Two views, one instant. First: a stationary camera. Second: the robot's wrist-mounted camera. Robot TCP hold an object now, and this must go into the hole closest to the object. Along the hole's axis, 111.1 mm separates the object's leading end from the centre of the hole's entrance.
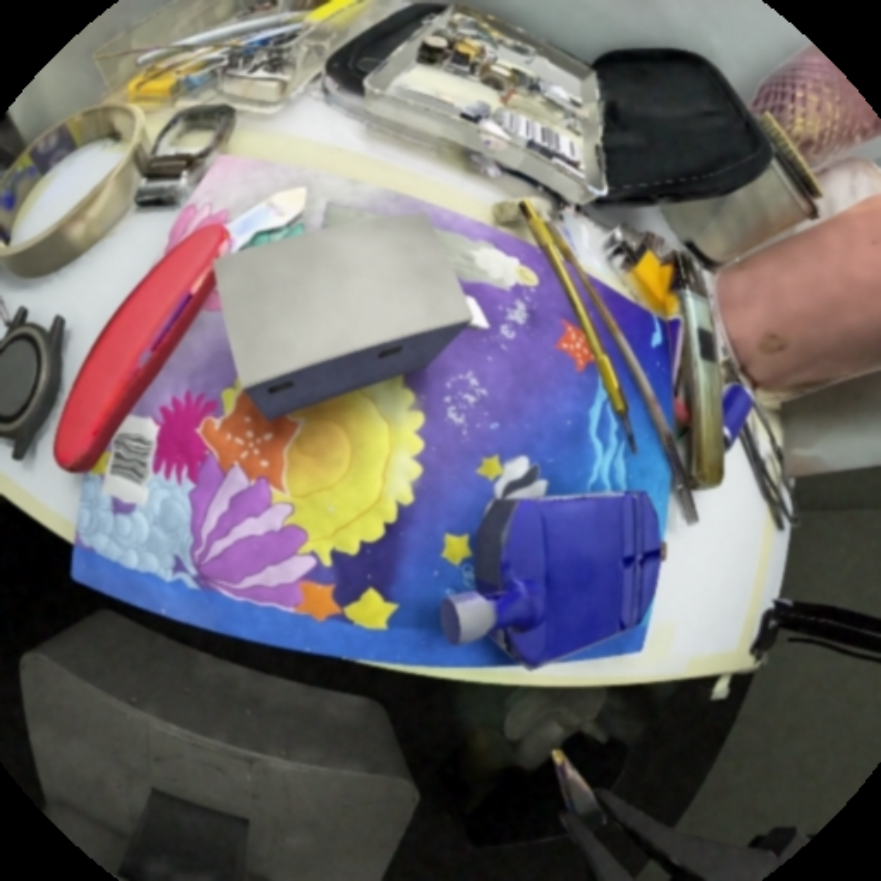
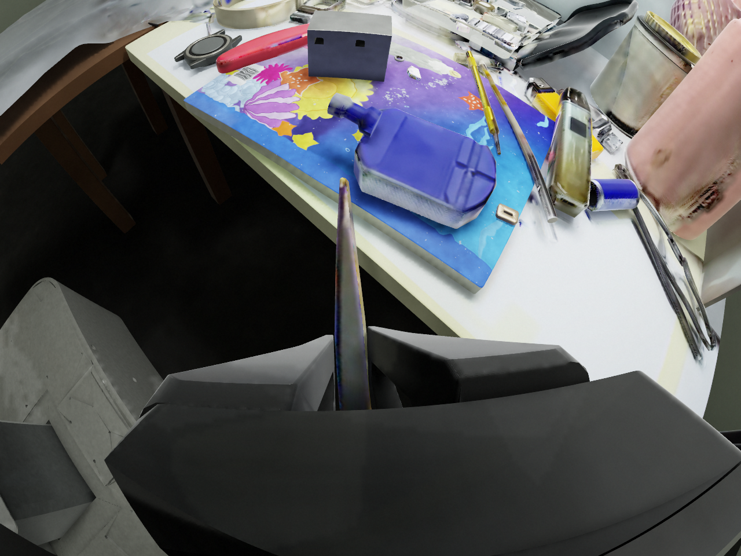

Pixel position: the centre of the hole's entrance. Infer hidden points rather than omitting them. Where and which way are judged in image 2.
(360, 43)
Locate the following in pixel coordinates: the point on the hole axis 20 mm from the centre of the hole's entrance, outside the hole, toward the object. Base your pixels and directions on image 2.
(358, 60)
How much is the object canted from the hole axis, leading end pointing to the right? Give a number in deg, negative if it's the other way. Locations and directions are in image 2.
-7
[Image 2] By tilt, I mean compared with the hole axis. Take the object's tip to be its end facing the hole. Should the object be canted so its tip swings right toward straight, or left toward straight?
Right
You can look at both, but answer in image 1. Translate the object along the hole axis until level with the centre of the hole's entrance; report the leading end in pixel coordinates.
(394, 340)
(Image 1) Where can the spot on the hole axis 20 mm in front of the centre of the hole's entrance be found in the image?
(424, 439)
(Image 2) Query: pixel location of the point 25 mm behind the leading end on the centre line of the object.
(347, 244)
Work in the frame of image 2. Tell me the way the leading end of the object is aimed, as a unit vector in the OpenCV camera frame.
[-0.06, -0.99, 0.13]
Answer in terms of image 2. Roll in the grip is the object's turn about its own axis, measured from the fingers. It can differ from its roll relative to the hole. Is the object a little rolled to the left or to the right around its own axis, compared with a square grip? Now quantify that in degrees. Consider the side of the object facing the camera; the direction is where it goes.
Unclear from this view: probably between 49 deg left and 9 deg left. I'd look again from closer, or from another side.
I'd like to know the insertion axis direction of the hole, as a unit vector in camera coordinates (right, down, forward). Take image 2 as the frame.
[0.03, -0.93, 0.37]
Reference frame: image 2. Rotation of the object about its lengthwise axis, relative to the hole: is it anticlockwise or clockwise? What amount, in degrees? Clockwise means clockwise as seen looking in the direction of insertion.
Unclear from this view: somewhere between 0 deg and 40 deg anticlockwise. I'd look again from closer, or from another side.
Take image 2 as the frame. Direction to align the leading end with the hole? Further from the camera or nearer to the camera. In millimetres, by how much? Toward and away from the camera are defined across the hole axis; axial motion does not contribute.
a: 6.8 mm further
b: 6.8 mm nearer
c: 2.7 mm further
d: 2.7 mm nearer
a
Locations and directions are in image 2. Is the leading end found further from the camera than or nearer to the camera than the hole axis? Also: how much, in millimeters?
6.8 mm nearer
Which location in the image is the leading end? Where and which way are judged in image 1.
(556, 755)
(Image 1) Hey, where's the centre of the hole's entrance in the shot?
(390, 351)
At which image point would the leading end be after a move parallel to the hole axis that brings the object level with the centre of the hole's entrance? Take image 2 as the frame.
(360, 33)
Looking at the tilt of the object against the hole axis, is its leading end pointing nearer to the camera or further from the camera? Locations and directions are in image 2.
Nearer
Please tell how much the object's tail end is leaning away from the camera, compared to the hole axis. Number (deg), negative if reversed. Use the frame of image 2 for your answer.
13
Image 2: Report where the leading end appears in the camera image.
(343, 178)
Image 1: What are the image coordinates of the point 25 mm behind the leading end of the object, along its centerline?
(570, 778)
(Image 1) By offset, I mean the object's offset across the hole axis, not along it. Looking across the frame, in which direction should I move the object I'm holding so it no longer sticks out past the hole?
To the left.
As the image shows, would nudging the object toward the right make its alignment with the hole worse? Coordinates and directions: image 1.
Yes
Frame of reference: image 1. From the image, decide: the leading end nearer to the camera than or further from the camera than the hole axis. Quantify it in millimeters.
6.7 mm nearer
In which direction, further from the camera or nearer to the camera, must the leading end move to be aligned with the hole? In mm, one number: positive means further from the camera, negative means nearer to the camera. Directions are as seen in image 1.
6.7
